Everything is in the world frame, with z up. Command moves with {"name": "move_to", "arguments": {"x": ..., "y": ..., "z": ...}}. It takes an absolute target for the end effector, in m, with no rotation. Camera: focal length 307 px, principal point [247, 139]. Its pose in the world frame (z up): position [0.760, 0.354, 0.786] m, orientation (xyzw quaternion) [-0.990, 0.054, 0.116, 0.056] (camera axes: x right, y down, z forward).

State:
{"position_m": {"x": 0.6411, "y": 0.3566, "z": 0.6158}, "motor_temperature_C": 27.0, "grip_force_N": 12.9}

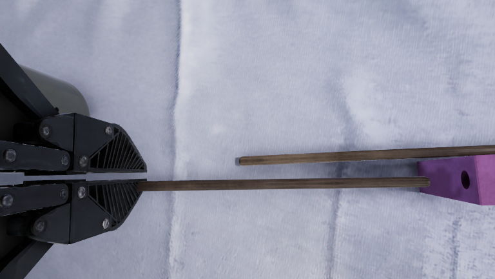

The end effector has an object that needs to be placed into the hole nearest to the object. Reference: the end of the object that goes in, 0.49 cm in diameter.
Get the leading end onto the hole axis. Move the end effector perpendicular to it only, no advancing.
{"name": "move_to", "arguments": {"x": 0.6411, "y": 0.3572, "z": 0.6222}}
